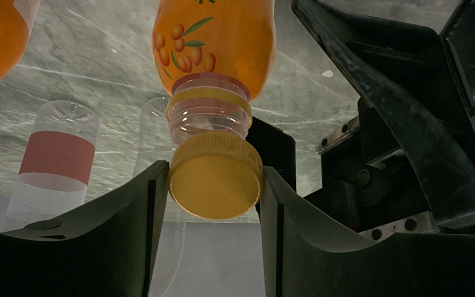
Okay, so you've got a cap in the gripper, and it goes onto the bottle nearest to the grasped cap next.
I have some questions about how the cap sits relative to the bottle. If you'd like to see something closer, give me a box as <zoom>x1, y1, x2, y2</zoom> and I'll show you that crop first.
<zoom>110, 30, 300, 220</zoom>
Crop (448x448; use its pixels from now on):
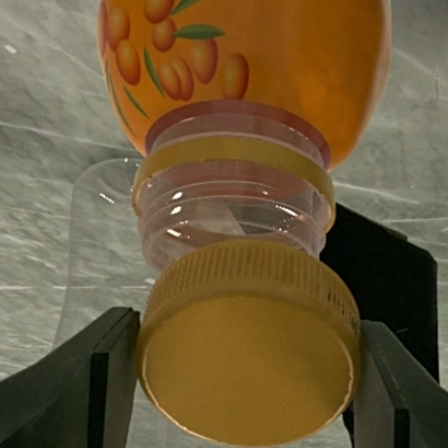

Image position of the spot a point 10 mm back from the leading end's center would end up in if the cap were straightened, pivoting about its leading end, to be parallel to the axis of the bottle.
(249, 379)

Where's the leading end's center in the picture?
(252, 328)

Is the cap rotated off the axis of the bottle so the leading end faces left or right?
Right

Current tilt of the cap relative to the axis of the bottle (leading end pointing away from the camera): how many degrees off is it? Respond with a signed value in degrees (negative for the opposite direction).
+29

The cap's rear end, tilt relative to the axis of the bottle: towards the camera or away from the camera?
Towards

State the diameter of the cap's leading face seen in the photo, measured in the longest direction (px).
216 px

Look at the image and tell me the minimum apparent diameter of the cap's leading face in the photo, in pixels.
163 px

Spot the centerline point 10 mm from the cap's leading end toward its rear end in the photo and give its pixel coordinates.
(248, 365)

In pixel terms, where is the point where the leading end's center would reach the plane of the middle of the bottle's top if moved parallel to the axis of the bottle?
(256, 261)

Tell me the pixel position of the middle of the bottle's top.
(230, 260)
